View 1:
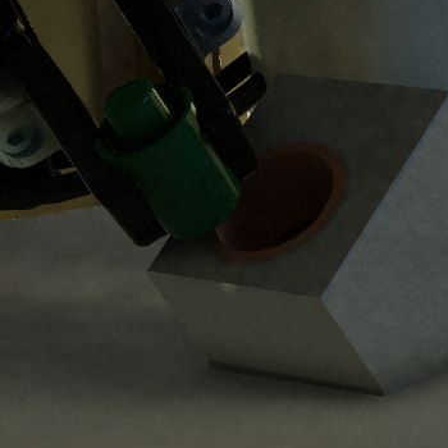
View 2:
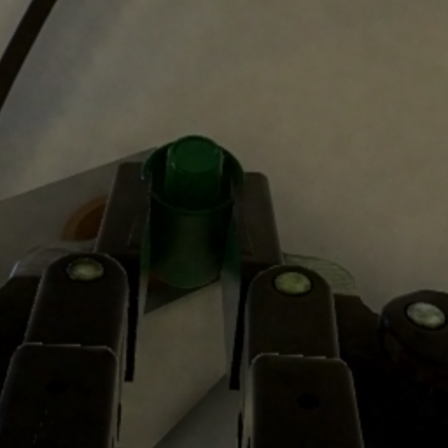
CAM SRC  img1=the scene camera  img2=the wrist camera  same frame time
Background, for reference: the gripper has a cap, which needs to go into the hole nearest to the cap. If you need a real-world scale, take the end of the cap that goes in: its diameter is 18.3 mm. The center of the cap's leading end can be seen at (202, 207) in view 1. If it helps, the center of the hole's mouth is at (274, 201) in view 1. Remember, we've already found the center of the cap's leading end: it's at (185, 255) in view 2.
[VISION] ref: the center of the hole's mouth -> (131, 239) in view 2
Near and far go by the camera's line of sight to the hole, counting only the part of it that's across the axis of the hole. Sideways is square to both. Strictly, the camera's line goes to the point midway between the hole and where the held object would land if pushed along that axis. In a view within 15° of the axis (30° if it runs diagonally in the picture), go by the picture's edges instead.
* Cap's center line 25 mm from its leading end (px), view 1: (133, 107)
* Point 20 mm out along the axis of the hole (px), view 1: (222, 125)
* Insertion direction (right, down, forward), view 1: [0.44, 0.64, 0.63]
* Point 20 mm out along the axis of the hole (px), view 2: (135, 162)
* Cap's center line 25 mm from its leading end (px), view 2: (194, 163)
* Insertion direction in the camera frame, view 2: [-0.11, 0.85, 0.51]
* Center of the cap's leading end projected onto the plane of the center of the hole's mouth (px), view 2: (184, 266)
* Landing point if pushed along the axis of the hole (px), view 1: (210, 218)
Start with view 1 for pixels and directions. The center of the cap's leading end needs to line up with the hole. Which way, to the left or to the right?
Right
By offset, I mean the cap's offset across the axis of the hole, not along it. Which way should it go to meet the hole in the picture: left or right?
Right
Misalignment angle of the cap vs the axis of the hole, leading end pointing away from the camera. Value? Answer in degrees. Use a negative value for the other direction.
-4
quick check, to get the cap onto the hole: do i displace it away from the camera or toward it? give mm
toward the camera, 6 mm
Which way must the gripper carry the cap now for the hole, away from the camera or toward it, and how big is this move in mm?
Toward the camera, 6 mm.
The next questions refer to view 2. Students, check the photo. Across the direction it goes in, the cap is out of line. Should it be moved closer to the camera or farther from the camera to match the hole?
Farther
